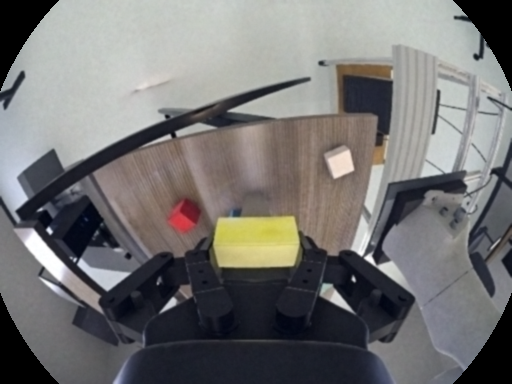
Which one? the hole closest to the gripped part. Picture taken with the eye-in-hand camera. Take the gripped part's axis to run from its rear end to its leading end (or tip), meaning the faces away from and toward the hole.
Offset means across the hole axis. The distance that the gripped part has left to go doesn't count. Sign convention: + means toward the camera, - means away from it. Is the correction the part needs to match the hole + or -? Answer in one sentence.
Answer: The correction is +.

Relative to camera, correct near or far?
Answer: Near
